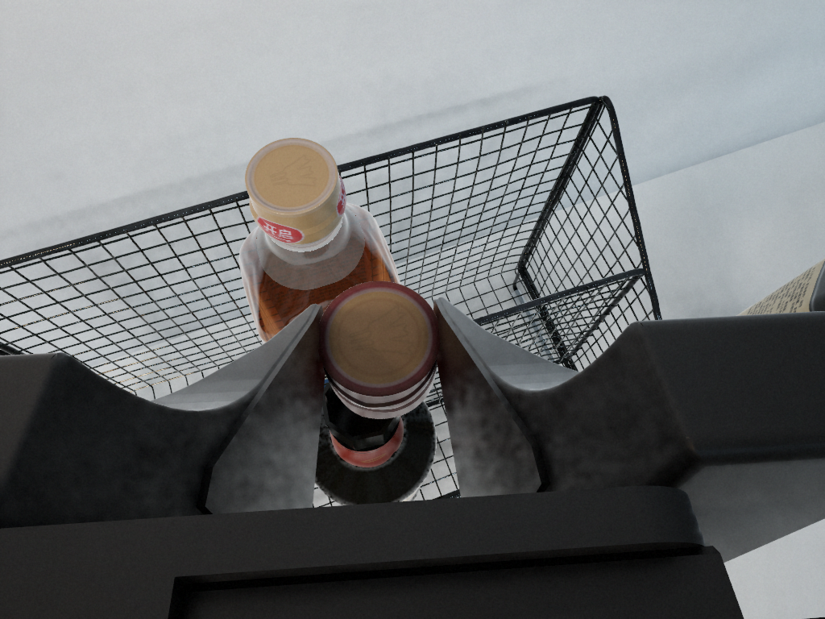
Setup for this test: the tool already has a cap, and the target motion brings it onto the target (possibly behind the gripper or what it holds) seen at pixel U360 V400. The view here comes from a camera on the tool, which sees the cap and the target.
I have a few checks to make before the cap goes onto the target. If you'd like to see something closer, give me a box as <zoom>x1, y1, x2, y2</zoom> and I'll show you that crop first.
<zoom>270, 240, 500, 470</zoom>
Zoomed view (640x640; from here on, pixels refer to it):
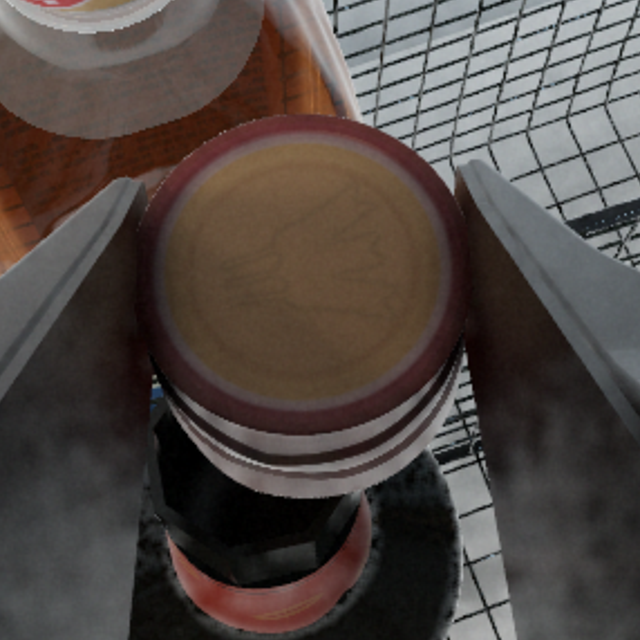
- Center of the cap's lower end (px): (312, 352)
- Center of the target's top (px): (251, 446)
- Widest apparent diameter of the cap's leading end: 299 px
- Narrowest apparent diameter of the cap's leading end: 284 px
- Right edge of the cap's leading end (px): (462, 352)
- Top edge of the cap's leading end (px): (315, 214)
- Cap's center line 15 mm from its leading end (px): (306, 302)
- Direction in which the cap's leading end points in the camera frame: [-0.01, 0.42, 0.91]
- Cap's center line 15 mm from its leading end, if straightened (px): (308, 307)
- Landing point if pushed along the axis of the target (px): (317, 413)

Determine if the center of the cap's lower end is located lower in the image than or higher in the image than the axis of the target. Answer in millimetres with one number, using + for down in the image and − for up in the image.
-4

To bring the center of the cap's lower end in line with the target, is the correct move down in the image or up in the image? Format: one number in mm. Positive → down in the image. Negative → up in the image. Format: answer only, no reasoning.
4

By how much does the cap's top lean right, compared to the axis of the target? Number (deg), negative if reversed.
-1

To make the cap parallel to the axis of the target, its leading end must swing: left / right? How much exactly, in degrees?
1° left

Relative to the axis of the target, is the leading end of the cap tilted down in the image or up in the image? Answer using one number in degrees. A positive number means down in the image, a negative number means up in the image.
2

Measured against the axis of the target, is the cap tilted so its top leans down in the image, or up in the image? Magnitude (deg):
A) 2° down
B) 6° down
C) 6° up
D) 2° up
D
